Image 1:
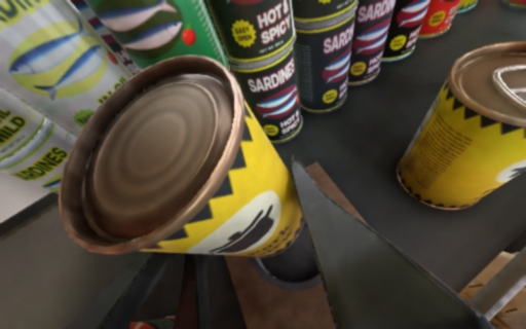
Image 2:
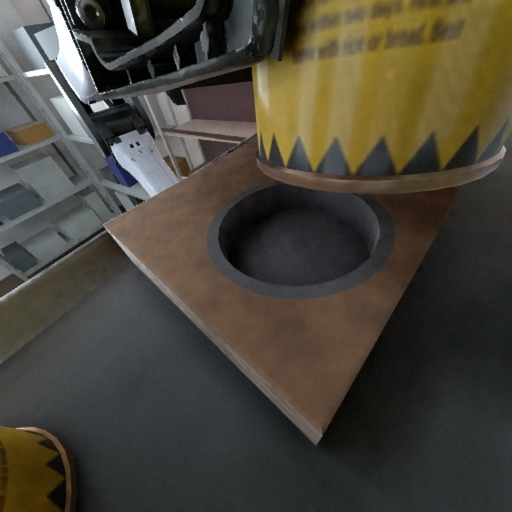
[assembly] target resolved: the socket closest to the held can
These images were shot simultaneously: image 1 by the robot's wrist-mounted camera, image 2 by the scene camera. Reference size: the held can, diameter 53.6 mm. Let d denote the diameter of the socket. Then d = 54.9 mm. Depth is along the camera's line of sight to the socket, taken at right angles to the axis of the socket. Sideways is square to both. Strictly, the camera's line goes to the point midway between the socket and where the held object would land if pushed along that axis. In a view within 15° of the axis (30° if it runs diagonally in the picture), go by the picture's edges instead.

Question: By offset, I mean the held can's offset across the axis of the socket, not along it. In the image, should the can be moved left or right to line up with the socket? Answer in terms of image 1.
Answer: Right

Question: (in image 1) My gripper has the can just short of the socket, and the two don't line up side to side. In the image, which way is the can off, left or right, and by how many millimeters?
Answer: Left, 7.9 mm

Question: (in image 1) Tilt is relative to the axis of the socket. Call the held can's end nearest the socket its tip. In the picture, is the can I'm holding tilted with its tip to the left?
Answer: No

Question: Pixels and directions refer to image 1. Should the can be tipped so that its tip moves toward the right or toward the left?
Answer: Its tip should move toward the left.

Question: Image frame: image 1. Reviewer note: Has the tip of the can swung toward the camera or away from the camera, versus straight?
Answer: The tip has swung 4° away from the camera.

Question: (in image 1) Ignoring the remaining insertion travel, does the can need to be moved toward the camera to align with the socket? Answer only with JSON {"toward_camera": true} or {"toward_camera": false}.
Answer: {"toward_camera": true}
